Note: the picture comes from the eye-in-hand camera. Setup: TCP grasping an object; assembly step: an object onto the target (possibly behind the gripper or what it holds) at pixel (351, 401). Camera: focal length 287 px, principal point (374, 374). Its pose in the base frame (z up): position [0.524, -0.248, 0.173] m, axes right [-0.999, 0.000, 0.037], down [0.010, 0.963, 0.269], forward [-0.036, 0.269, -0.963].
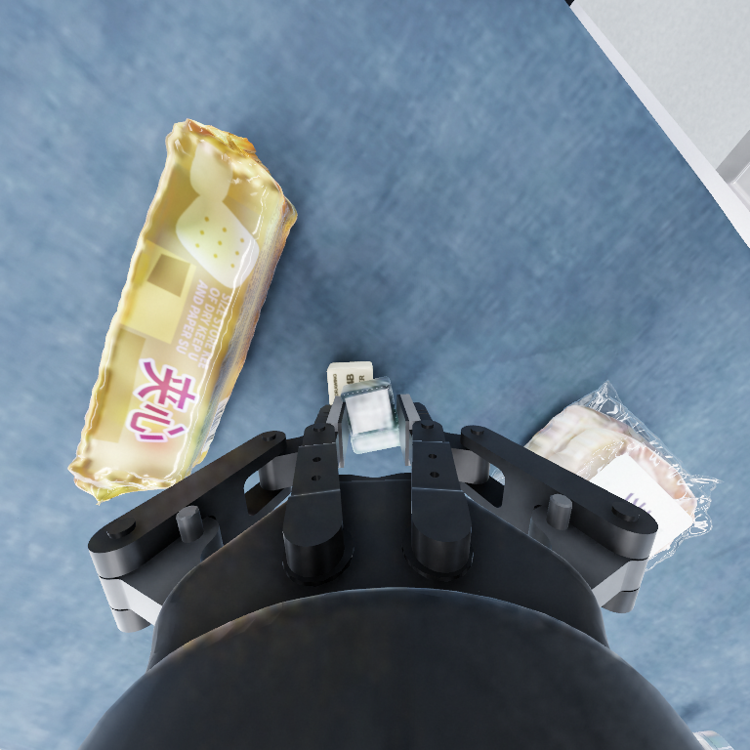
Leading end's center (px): (372, 408)
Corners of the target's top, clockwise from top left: (326, 369), (372, 367), (374, 431), (332, 433)
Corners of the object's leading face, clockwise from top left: (341, 384), (389, 374), (400, 431), (356, 440)
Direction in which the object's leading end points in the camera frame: [-0.02, -0.27, 0.96]
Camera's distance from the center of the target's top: 16.7 cm
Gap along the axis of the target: 2.7 mm
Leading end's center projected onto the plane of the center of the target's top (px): (371, 407)
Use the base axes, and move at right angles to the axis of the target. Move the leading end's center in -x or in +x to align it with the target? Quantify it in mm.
+x, 11.7 mm
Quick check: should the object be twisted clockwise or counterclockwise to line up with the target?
clockwise
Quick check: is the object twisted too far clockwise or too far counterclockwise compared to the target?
counterclockwise
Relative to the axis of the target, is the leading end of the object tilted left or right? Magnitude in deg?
Right, 1°
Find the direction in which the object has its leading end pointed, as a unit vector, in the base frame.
[-0.02, 0.00, -1.00]
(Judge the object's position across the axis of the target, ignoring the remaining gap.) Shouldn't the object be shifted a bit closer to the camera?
Yes
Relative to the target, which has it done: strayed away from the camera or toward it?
away
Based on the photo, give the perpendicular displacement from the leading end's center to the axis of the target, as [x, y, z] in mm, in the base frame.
[11.7, -3.8, 0.0]
